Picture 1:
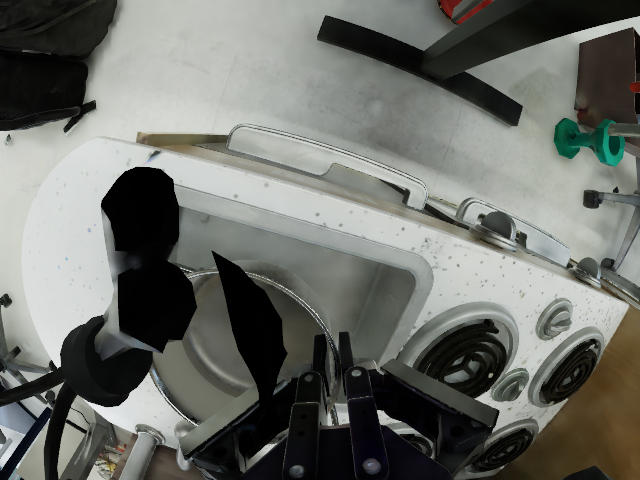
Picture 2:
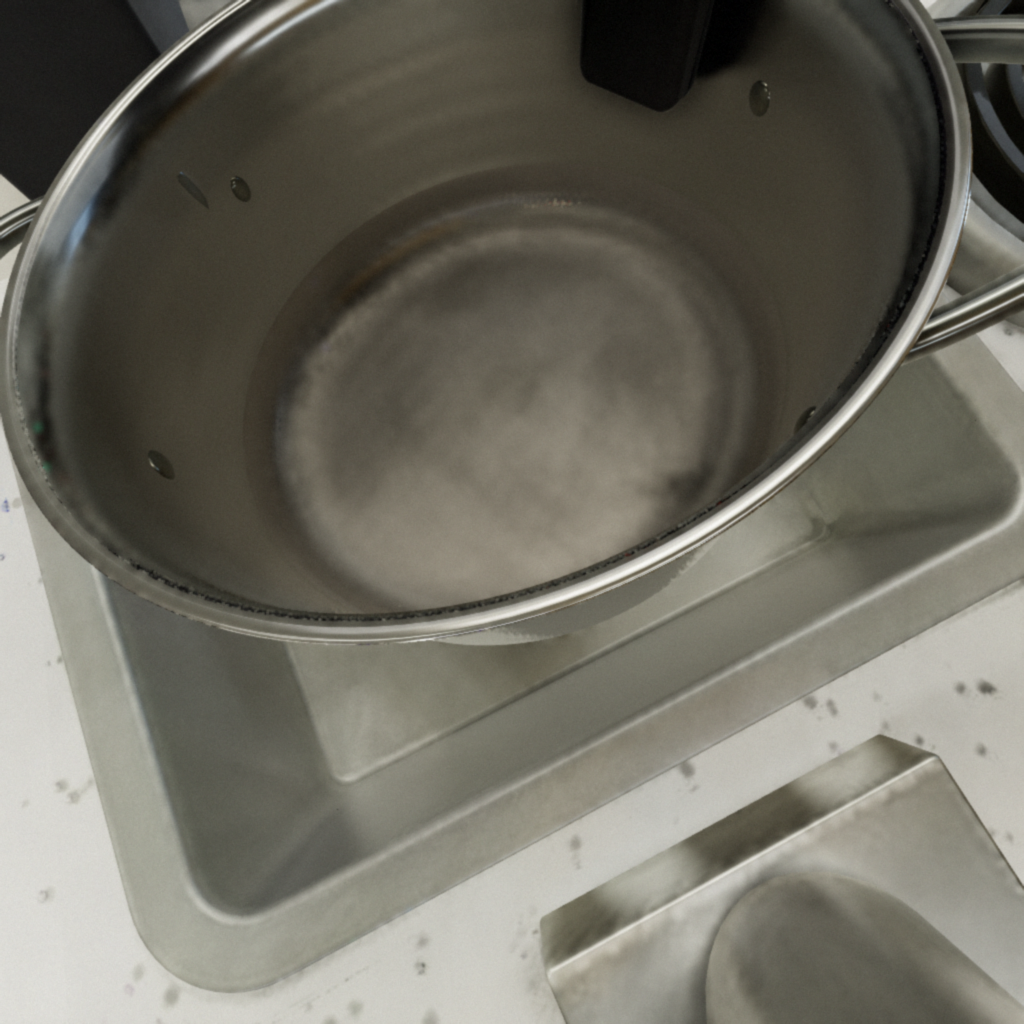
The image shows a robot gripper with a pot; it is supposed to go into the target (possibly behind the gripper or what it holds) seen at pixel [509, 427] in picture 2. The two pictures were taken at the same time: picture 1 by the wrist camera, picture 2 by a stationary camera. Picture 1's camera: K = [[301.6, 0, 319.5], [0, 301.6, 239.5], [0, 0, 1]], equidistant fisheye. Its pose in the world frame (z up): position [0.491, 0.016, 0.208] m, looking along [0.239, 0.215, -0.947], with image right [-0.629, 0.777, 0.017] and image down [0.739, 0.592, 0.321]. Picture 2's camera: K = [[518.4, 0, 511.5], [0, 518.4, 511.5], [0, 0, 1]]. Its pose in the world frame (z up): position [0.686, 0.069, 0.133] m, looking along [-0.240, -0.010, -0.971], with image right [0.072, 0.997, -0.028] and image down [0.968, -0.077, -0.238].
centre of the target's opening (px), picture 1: (258, 322)
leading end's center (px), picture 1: (255, 331)
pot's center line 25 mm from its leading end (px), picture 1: (247, 345)
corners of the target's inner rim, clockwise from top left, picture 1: (143, 195), (422, 274), (353, 406), (138, 349)
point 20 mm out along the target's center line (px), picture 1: (254, 337)
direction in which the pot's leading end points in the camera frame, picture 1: [0.03, -0.13, 0.99]
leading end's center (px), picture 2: (504, 400)
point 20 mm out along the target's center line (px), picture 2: (506, 393)
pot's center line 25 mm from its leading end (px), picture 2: (478, 332)
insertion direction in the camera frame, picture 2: [0.03, 0.24, 0.97]
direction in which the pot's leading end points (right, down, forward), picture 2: [0.19, 0.34, 0.92]
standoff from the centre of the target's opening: 14.2 mm
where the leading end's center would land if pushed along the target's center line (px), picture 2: (506, 423)
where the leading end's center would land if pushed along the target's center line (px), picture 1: (258, 321)
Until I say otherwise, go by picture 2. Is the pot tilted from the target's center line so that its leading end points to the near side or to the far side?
near side
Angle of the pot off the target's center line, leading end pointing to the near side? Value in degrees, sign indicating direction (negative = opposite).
7
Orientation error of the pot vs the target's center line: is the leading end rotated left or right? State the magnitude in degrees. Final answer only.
9° right
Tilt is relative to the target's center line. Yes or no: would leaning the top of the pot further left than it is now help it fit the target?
no
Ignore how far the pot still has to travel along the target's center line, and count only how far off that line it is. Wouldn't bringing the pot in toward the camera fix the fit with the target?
Yes
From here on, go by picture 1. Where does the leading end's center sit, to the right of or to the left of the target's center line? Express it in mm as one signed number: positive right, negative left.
-0.4
